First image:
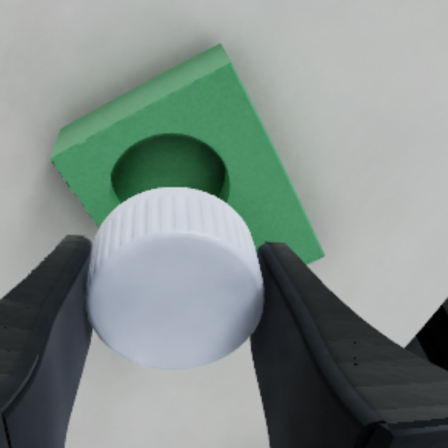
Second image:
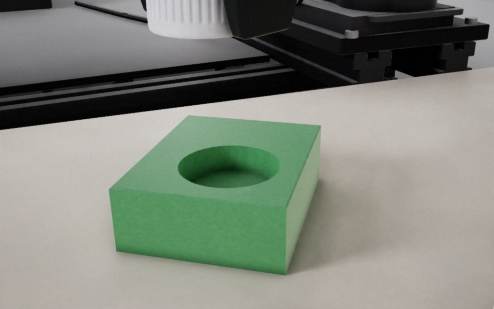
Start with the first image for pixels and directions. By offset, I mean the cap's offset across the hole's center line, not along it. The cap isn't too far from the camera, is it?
No, it isn't.
